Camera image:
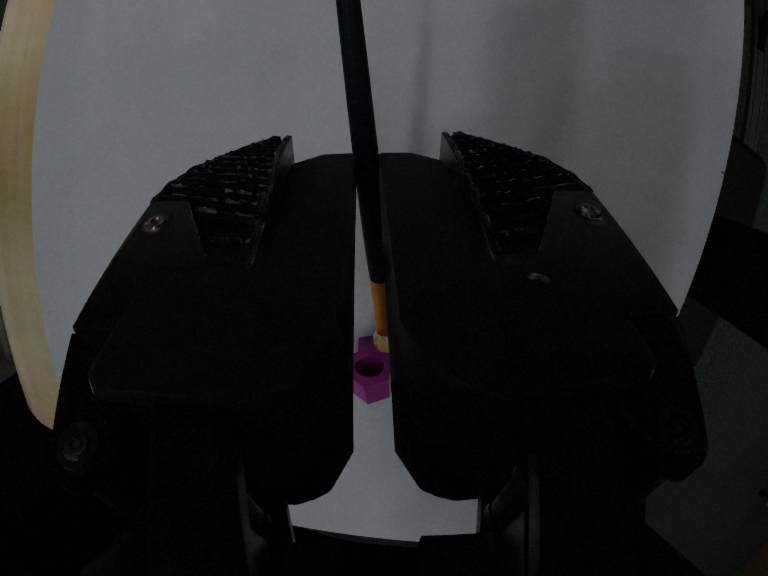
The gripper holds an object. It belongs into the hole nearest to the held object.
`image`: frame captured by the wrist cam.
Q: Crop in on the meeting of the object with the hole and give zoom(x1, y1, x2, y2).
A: zoom(330, 260, 450, 380)
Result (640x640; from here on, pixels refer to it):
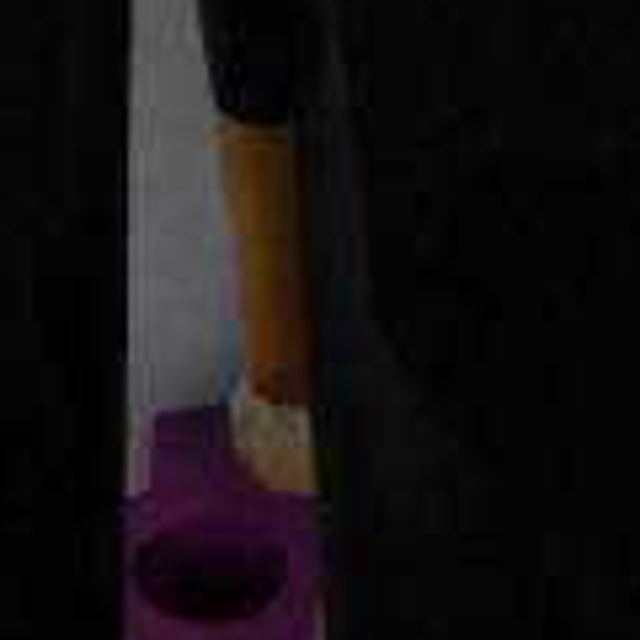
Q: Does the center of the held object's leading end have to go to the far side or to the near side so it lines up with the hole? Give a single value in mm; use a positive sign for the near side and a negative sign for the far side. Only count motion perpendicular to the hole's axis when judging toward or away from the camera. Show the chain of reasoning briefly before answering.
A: Leading end at (307, 470), hole at (210, 568)
Gap along the axis ≈ 11.3 mm
Pushed straight in, it lands at (314, 538)
Its miss has a component of 15.5 px to the far side
Scale that way ≈ 9.34 px/mm
Offset = 15.5 / 9.34 = 1.7 mm
So: 1.7
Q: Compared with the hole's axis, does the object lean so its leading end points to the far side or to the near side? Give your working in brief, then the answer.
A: If it were straight, the object would be seen about 34° from end-on
It's seen about 30° from end-on
Its tail end leans 34 - 30 = 4° to the near side, so its leading end points to the far side
So: far side
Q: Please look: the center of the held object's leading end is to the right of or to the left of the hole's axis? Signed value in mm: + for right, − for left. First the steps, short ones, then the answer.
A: Leading end at (307, 470), hole at (210, 568)
Gap along the axis ≈ 11.3 mm
Pushed straight in, it lands at (314, 538)
Its miss has a component of 107.4 px right
Scale that way ≈ 11.01 px/mm
Offset = 107.4 / 11.01 = 9.8 mm
So: 9.8
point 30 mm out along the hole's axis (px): (175, 374)
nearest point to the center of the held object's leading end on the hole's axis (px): (198, 502)
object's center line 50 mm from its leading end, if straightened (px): (267, 64)
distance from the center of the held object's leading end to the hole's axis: 9.9 mm
